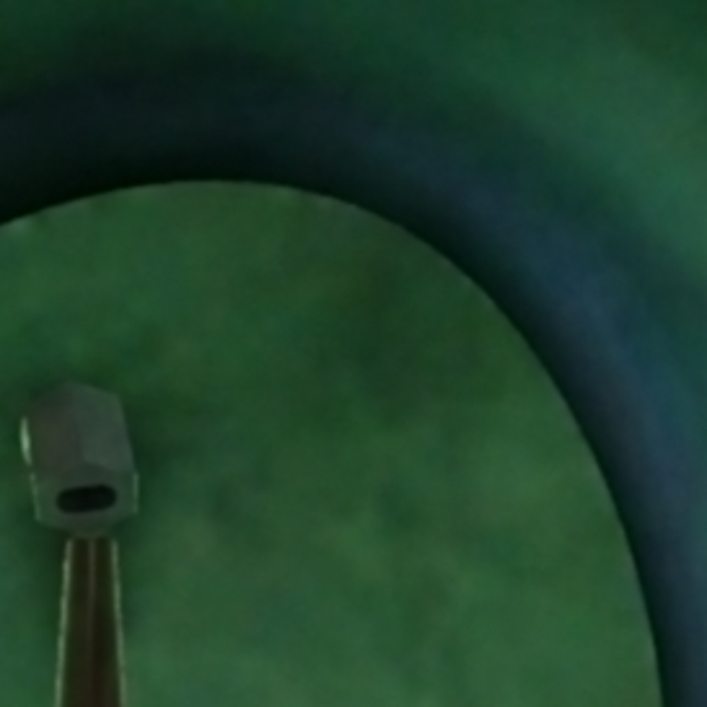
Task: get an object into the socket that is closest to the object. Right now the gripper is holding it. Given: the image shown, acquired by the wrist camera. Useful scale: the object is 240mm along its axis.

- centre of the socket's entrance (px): x=86, y=499
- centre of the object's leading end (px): x=91, y=545
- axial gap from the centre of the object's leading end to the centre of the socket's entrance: 7.8 mm
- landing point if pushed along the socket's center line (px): x=86, y=514
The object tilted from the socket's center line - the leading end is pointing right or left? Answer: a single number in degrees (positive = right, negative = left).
4
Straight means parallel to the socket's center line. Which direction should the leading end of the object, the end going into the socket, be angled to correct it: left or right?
left
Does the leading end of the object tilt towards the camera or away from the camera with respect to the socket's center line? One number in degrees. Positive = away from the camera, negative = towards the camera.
19
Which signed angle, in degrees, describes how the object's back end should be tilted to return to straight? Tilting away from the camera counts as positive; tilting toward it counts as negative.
+19°
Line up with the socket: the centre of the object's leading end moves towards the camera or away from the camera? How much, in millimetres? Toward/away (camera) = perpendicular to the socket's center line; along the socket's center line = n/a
3.7 mm towards
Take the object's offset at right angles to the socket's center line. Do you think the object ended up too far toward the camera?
No
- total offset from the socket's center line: 3.8 mm
